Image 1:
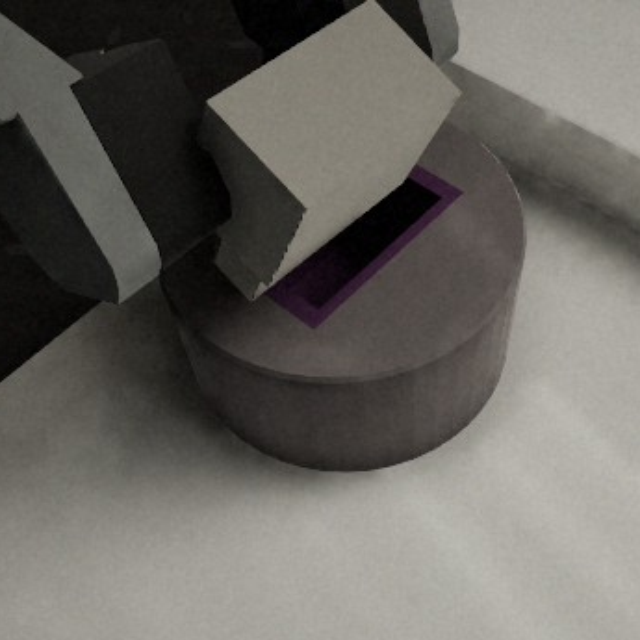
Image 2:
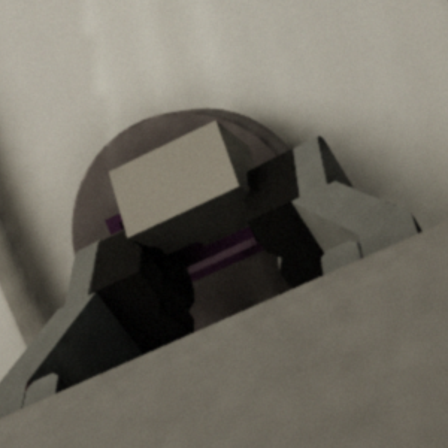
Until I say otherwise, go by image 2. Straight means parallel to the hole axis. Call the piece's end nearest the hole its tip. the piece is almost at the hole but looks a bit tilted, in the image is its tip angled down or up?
its tip is angled down.

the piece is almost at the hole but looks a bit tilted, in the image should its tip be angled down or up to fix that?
its tip should be angled up.

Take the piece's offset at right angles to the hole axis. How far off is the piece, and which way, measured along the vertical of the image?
5 mm toward the top

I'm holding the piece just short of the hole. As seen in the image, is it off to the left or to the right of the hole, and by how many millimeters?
To the right, 9 mm

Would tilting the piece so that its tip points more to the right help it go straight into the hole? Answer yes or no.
no

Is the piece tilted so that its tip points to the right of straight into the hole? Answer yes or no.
yes
